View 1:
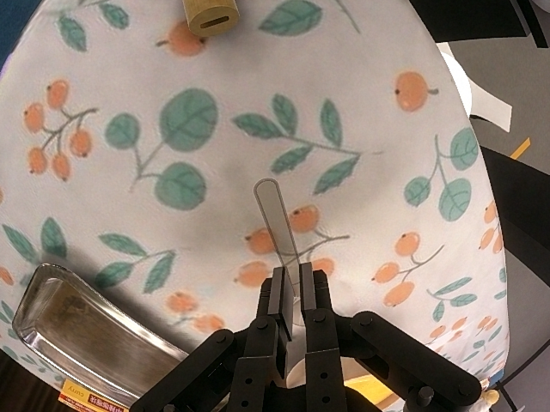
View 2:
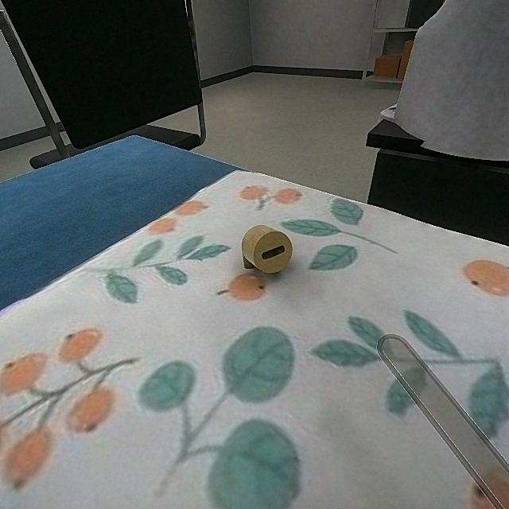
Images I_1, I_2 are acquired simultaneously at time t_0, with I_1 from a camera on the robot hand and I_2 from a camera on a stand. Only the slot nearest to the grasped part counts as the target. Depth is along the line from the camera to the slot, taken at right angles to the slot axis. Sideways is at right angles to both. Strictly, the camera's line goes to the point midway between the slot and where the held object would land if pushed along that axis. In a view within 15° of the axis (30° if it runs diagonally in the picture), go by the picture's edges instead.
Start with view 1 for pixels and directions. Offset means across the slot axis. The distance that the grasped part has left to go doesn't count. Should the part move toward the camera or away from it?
toward

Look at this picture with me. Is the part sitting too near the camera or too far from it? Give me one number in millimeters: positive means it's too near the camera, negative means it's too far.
-6.6 mm

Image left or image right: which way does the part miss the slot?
Image right

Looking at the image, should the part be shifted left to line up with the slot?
Yes

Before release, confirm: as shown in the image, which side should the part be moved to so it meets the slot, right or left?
Left

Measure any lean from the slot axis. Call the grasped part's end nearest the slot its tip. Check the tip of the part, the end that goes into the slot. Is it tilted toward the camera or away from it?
Toward the camera
